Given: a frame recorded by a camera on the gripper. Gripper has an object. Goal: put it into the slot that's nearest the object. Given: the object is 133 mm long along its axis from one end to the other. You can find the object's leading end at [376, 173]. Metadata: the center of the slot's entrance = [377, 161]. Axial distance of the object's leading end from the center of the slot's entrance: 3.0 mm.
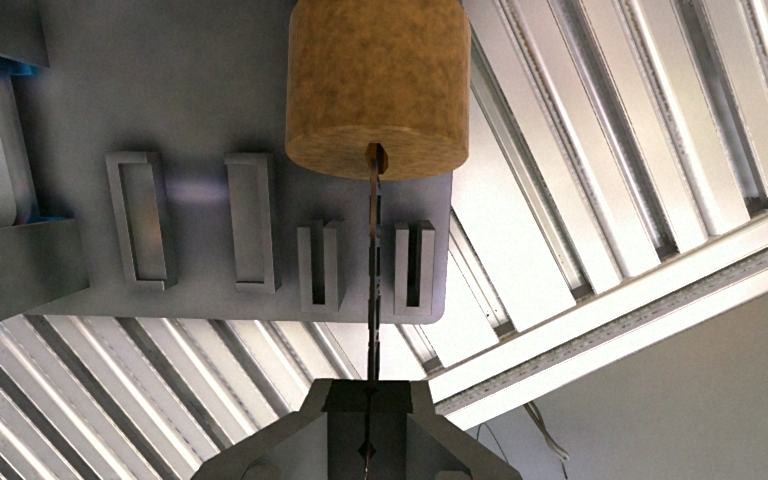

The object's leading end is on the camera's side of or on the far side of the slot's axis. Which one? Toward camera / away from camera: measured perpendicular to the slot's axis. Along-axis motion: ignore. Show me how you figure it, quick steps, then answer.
Leading end at [376, 173], slot at [377, 161]
Gap along the axis ≈ 3.0 mm
Pushed straight in, it lands at [376, 163]
Its miss has a component of 2.4 px away from the camera
Scale that way ≈ 0.89 px/mm
Offset = 2.4 / 0.89 = 2.7 mm
Final answer: far side

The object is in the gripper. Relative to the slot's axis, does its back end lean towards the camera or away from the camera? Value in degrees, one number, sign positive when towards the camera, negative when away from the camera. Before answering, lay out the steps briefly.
Leading end at [376, 173]
50 mm back along its center line: [374, 337]
If it were straight, that would be at [372, 336]
The difference has a component of 1.1 px towards the camera
At about 0.9 px/mm, that's 1.1 / 0.9 = 1.2 mm
Its back end leans asin(1.2 / 50) = 1° that way, so its leading end points away from the camera
Final answer: +1

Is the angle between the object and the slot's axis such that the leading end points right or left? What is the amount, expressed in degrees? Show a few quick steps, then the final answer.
Leading end at [376, 173]
50 mm back along its center line: [374, 337]
If it were straight, that would be at [372, 336]
The difference has a component of 2.0 px right
At about 3.3 px/mm, that's 2.0 / 3.3 = 0.6 mm
Its back end leans asin(0.6 / 50) = 1° that way, so its leading end points left
Final answer: 1° left
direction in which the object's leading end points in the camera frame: [0.01, -1.00, 0.05]
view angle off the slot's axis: 74°
